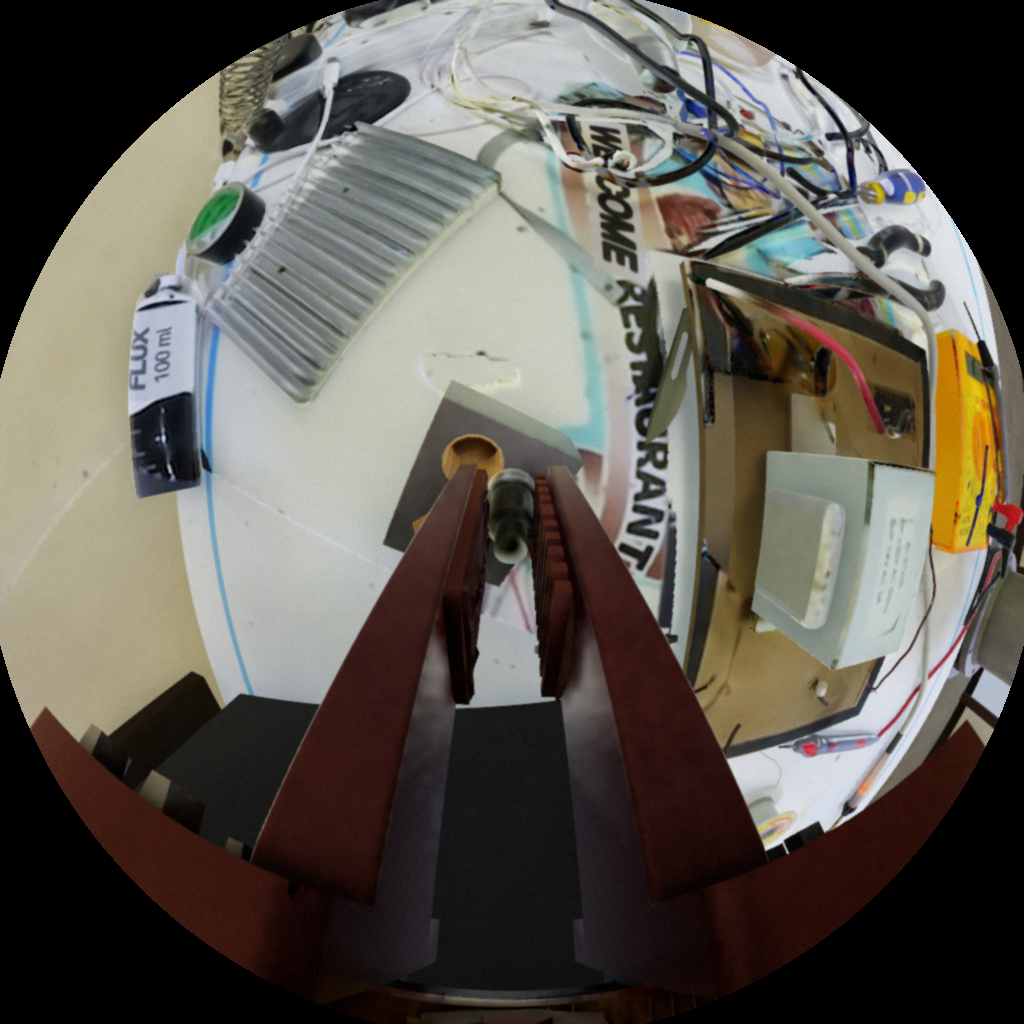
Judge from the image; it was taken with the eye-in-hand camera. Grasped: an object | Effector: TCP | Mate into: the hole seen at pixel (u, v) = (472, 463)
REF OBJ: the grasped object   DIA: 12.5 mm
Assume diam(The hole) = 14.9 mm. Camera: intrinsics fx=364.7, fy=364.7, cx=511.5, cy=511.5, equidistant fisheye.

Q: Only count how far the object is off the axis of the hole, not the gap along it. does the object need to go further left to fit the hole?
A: yes
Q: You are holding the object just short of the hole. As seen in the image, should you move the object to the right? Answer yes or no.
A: No
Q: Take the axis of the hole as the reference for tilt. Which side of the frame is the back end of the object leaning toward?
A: Left
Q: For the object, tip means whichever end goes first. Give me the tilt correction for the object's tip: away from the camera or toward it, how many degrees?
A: Toward the camera, 3°
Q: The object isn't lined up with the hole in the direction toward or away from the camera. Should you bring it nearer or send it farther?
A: Nearer
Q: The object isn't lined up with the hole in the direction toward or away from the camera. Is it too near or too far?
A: Too far
